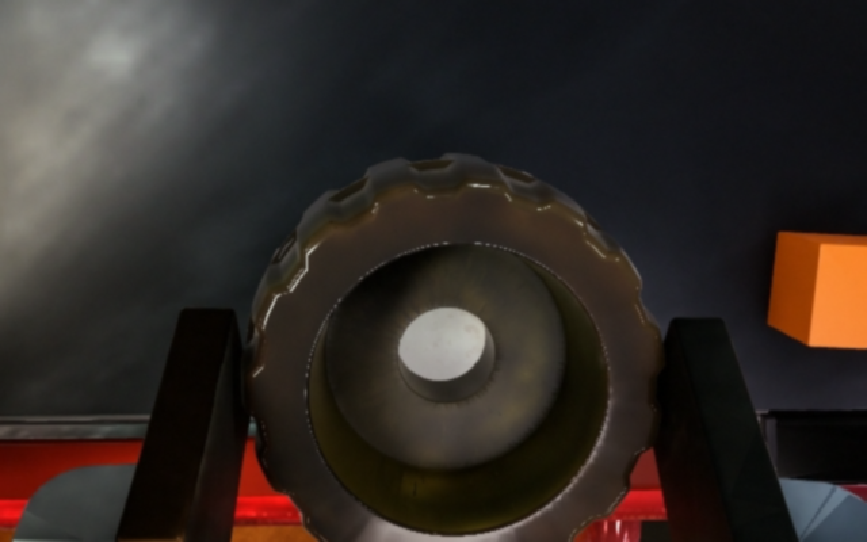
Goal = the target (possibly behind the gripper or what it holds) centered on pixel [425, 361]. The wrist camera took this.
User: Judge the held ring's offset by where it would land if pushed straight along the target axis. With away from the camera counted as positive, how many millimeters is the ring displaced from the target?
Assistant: -5.9 mm

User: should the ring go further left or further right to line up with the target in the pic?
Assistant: further left
